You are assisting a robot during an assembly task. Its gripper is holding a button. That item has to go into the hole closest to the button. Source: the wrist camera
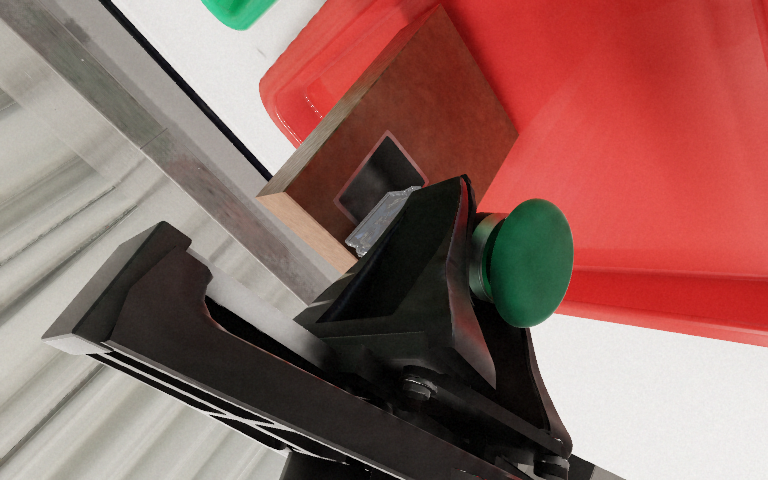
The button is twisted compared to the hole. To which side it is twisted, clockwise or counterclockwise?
Clockwise
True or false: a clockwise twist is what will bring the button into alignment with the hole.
False
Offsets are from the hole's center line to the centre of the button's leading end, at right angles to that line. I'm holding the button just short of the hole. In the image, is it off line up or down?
down
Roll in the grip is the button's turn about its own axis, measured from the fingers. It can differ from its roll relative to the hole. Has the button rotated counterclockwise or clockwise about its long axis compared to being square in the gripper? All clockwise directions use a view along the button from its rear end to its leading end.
clockwise
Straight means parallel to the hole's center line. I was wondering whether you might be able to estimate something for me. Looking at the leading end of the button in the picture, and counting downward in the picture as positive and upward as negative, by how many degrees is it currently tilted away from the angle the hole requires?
-4°
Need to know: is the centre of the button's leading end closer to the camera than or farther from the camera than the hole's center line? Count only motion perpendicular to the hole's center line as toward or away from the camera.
closer
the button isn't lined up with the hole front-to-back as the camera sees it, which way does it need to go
back, away from the camera
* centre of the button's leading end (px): (384, 239)
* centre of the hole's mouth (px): (385, 190)
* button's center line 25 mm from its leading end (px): (424, 245)
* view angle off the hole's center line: 37 degrees
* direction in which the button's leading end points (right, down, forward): [-0.60, -0.10, 0.79]
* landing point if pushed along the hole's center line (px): (382, 239)
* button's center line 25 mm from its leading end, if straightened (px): (423, 240)
